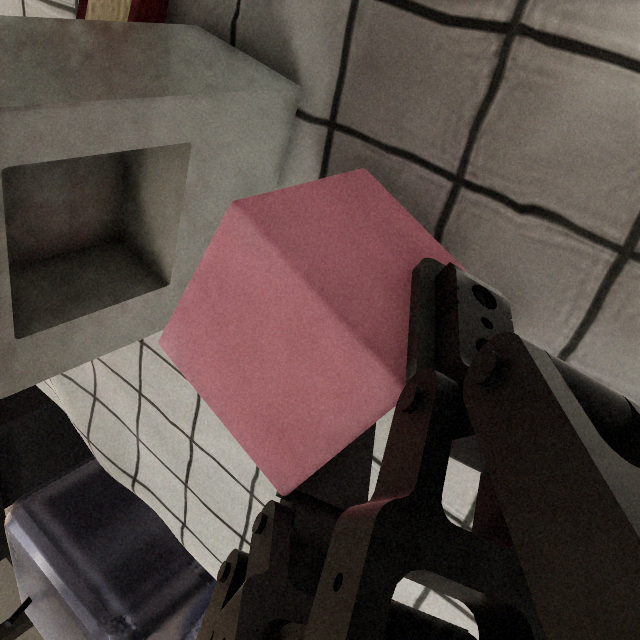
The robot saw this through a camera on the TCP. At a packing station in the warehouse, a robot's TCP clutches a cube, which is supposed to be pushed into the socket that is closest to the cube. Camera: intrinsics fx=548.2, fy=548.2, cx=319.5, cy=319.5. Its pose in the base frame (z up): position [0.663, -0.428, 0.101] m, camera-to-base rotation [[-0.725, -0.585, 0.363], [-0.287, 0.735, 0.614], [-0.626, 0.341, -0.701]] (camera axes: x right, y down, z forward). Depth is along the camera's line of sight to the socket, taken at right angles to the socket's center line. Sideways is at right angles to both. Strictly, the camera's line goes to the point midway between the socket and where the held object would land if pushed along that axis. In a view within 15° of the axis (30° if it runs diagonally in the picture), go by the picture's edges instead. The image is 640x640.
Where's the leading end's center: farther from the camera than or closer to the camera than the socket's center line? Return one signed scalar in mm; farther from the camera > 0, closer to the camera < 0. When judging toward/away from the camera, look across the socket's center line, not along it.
0.0
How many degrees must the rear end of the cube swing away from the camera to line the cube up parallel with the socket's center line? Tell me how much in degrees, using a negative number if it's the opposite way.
-12
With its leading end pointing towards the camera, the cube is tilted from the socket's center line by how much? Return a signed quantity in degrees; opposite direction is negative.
12
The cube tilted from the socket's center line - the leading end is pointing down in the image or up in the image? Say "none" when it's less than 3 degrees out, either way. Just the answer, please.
up
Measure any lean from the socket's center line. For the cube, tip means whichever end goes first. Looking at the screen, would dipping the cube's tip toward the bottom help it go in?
Yes
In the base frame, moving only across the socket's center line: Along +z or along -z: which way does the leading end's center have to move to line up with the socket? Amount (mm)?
+z, 17.4 mm
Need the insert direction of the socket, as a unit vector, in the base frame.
[1.00, 0.00, 0.00]
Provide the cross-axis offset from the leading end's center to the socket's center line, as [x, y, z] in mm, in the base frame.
[0.0, 17.3, 17.4]
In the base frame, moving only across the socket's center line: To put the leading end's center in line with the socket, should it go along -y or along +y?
+y
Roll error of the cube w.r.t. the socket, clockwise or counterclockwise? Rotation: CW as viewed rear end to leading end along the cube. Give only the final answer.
clockwise
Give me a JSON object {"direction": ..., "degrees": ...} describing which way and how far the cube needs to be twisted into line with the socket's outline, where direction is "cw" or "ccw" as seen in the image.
{"direction": "ccw", "degrees": 2}
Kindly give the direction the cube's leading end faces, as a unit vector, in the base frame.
[0.97, -0.25, 0.04]
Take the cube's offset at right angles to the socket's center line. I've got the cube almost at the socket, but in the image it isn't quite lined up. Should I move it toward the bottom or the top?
bottom
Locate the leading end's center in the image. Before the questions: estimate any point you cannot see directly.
[261, 252]
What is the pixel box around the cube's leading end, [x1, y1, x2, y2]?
[153, 164, 365, 343]
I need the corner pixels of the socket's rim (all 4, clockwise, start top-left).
[1, 167], [192, 141], [169, 285], [13, 341]
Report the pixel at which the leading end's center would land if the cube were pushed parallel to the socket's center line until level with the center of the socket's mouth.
[162, 174]
